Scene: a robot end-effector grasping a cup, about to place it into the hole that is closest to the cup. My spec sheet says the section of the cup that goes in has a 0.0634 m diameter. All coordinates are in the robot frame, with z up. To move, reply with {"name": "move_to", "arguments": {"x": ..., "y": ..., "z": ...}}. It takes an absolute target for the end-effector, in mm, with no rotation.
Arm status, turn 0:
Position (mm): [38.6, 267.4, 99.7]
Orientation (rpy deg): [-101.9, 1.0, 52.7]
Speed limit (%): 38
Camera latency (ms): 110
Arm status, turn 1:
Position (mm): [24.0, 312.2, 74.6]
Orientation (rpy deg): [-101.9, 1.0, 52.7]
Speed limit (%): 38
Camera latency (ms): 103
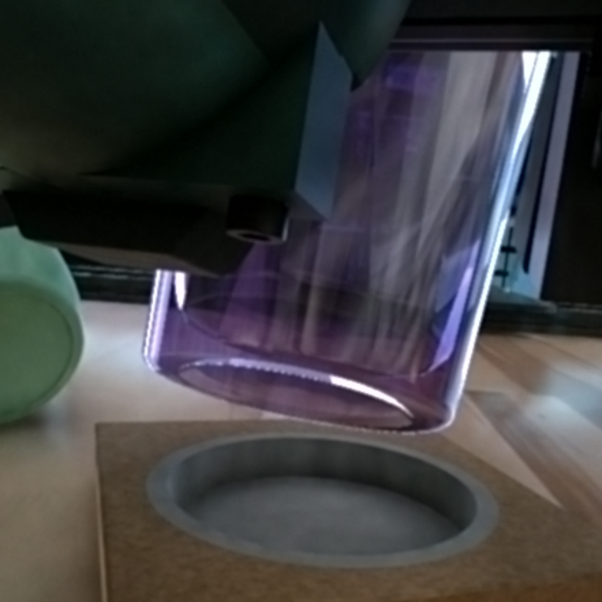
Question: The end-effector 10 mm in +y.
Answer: {"name": "move_to", "arguments": {"x": 24.0, "y": 322.2, "z": 74.6}}
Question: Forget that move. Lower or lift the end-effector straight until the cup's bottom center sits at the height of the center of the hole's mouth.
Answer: {"name": "move_to", "arguments": {"x": 24.0, "y": 312.2, "z": 56.0}}
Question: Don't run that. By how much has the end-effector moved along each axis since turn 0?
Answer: [-14.6, 44.8, -25.1]
